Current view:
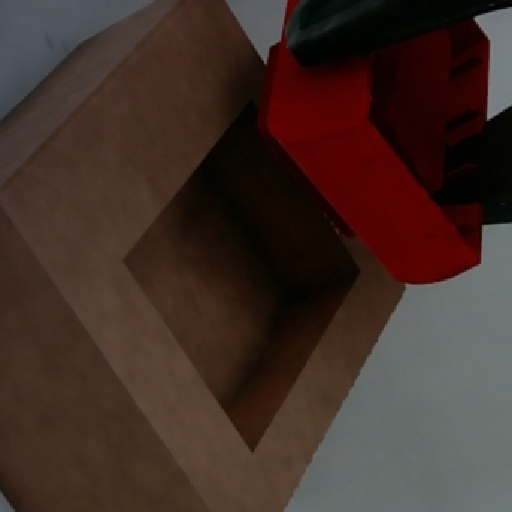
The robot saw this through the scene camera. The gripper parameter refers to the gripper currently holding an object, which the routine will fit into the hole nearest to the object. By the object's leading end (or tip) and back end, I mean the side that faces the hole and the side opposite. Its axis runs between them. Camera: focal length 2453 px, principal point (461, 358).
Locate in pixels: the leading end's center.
(309, 142)
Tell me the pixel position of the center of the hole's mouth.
(251, 266)
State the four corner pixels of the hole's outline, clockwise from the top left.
(251, 99), (361, 271), (252, 453), (122, 260)
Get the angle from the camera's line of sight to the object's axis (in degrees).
67
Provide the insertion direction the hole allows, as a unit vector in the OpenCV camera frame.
[-0.83, 0.38, 0.41]
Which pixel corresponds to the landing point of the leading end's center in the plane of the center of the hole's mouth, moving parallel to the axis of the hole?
(274, 160)
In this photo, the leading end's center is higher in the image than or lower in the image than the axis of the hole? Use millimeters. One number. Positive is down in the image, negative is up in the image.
-13.4
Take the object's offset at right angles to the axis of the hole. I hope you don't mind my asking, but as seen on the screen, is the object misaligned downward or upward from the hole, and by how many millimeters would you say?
Upward, 13.4 mm
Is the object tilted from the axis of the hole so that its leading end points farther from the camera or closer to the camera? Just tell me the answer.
Closer
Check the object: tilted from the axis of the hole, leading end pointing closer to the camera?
Yes
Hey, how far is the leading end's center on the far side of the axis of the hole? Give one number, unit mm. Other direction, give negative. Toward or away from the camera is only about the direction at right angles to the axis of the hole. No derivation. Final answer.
24.1
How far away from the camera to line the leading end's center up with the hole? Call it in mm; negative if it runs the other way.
-24.1
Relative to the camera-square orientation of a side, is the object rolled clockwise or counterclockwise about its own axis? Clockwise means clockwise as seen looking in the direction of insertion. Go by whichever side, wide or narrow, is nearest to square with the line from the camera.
Counterclockwise
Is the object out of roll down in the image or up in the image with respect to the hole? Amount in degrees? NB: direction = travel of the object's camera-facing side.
16° down
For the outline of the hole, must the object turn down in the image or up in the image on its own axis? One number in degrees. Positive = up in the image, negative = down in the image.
16
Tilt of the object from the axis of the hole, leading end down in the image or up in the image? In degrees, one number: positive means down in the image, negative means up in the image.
1
